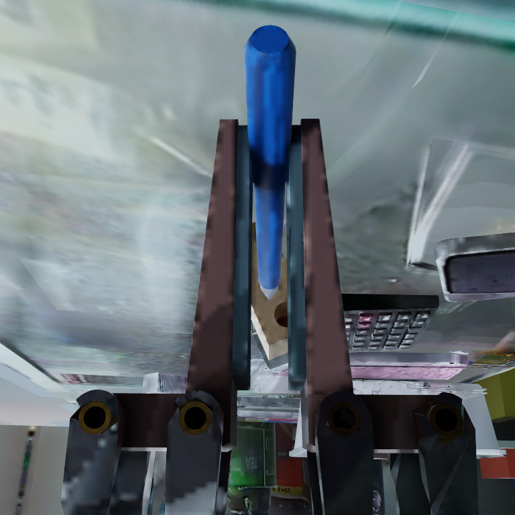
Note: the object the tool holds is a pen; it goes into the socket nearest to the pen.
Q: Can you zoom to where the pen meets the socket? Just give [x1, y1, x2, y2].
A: [210, 250, 320, 360]
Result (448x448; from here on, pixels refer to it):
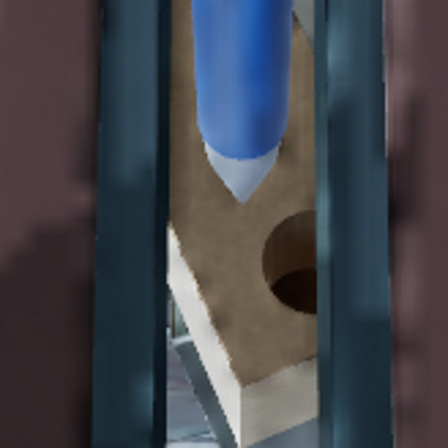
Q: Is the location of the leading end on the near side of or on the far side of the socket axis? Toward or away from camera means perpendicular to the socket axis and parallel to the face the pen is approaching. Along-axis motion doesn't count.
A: Near side
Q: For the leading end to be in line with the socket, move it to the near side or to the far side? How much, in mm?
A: Far side, 5.3 mm
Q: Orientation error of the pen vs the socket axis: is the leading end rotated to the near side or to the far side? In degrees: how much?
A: Near side, 2°
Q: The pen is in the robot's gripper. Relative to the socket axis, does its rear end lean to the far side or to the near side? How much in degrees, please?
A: Far side, 2°
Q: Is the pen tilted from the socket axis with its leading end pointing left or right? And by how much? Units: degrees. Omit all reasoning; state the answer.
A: 0°
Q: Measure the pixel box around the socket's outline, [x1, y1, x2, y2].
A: [261, 209, 370, 314]
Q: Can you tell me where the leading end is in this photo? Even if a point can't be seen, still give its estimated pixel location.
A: [242, 198]
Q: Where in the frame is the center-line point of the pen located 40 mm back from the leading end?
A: [242, 39]
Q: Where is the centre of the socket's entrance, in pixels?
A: [316, 261]
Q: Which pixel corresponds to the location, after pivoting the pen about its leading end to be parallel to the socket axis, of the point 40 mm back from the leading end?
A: [242, 53]
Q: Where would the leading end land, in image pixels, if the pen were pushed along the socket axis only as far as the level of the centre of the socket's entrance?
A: [242, 301]
